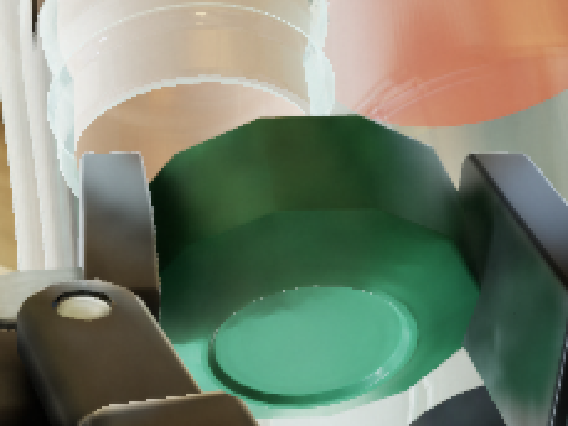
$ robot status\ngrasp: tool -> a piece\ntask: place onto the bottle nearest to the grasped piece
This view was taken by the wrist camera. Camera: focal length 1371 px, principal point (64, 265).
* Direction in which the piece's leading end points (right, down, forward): [-0.02, -0.77, 0.64]
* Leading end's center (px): (289, 233)

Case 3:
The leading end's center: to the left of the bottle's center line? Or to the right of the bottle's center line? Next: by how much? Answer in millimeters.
10.8 mm right

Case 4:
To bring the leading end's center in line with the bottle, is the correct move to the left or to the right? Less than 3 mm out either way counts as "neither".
Left
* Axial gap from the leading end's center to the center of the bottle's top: 12.5 mm
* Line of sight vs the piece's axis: 50°
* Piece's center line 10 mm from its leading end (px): (299, 297)
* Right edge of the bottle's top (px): (333, 144)
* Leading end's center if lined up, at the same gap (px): (201, 242)
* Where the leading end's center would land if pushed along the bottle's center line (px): (279, 149)

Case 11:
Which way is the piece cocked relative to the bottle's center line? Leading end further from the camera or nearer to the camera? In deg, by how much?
9° further

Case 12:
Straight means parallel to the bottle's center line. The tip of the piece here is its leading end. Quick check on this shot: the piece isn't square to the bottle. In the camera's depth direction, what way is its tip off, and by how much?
Away from the camera, 9°
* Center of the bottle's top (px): (194, 159)
